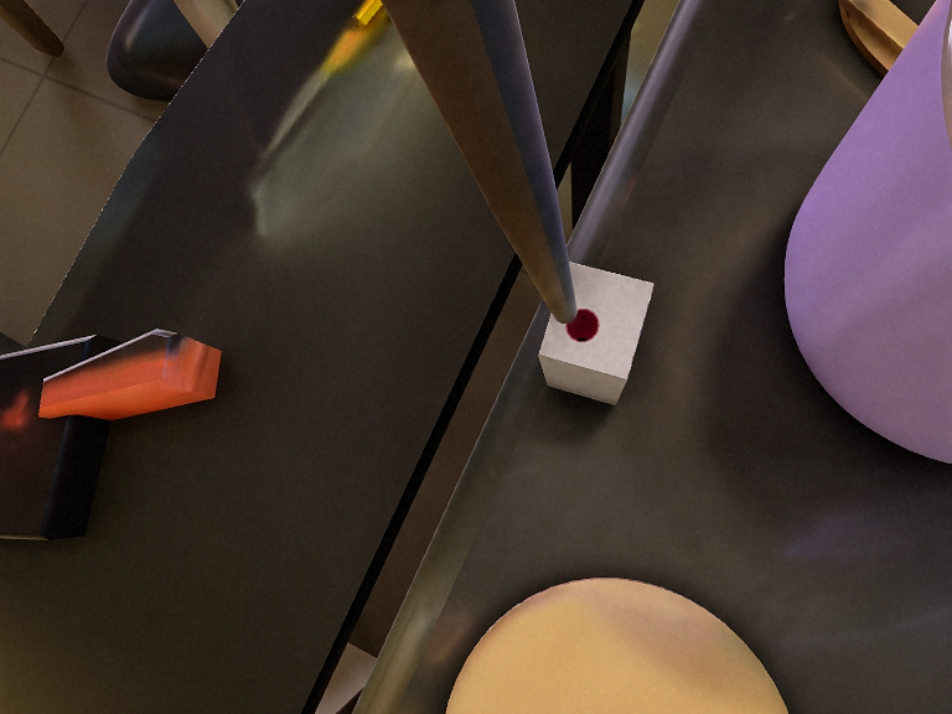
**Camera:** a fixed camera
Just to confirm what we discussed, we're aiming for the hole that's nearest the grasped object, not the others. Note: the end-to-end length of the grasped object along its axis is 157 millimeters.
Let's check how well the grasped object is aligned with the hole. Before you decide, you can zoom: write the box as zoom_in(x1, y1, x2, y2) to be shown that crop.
zoom_in(470, 260, 610, 400)
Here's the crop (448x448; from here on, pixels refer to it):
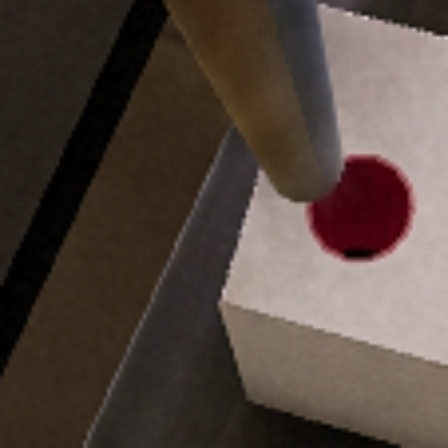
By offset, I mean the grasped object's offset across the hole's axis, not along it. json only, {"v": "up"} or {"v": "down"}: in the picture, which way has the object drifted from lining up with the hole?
{"v": "down"}
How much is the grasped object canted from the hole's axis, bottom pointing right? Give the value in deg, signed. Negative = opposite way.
4
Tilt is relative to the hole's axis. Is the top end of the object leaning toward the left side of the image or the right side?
Left side
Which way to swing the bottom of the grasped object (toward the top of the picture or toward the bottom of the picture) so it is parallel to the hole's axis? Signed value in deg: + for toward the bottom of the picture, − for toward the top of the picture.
0
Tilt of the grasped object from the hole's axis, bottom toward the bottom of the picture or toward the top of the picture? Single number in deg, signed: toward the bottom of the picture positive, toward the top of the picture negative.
0
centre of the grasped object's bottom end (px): (306, 168)
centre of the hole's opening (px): (360, 208)
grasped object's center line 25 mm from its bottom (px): (252, 20)
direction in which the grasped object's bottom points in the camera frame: [0.21, 0.17, 0.96]
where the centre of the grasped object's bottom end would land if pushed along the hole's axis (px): (313, 261)
